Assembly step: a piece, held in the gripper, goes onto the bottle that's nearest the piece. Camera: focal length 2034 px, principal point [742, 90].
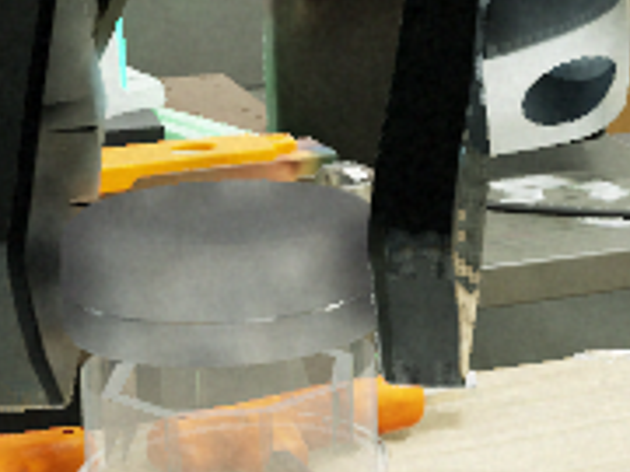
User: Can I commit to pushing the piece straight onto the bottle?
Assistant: Yes. It's lined up and straight, so slide it straight on.
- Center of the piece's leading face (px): [228, 320]
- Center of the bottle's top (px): [230, 374]
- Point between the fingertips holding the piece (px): [215, 342]
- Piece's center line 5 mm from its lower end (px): [226, 262]
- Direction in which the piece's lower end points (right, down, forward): [-0.01, 0.98, 0.18]
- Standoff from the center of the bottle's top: 4.3 mm
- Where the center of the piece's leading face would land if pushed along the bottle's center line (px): [230, 368]
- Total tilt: 1.1°
